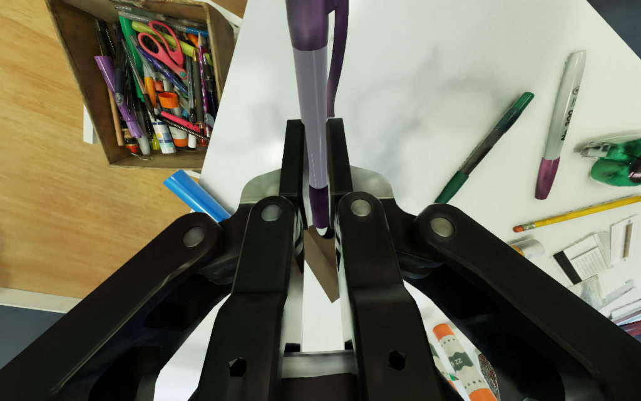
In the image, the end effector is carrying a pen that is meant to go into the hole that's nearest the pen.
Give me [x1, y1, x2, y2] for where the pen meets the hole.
[260, 180, 360, 280]
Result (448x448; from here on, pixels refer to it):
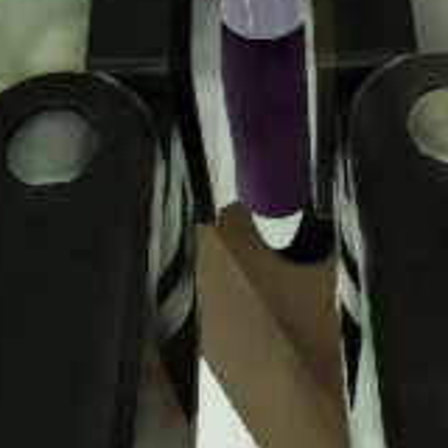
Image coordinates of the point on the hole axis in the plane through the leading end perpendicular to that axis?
[305, 220]
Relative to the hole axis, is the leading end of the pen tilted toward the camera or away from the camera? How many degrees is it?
3 degrees away
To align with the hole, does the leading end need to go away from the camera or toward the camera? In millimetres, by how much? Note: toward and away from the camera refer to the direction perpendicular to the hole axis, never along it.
4 mm away
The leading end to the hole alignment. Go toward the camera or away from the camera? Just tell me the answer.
Away
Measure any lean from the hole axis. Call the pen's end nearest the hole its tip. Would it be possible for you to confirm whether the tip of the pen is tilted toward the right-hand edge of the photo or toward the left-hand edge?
It is tilted toward the right-hand edge.
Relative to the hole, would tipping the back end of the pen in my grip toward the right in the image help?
Yes
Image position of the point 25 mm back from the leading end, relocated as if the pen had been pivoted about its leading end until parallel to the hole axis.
[302, 145]
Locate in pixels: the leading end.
[278, 237]
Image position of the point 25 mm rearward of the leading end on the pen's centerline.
[273, 147]
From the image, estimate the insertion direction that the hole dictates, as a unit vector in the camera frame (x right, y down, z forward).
[-0.12, 0.63, 0.77]
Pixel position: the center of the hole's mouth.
[302, 229]
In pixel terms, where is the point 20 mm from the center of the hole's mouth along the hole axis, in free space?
[322, 159]
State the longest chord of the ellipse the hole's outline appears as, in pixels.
75
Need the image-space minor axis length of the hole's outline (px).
64
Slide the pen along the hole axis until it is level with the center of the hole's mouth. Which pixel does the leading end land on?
[276, 246]
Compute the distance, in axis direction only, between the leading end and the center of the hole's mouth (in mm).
3
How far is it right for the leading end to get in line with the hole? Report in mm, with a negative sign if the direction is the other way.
3
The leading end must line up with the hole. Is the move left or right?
Right
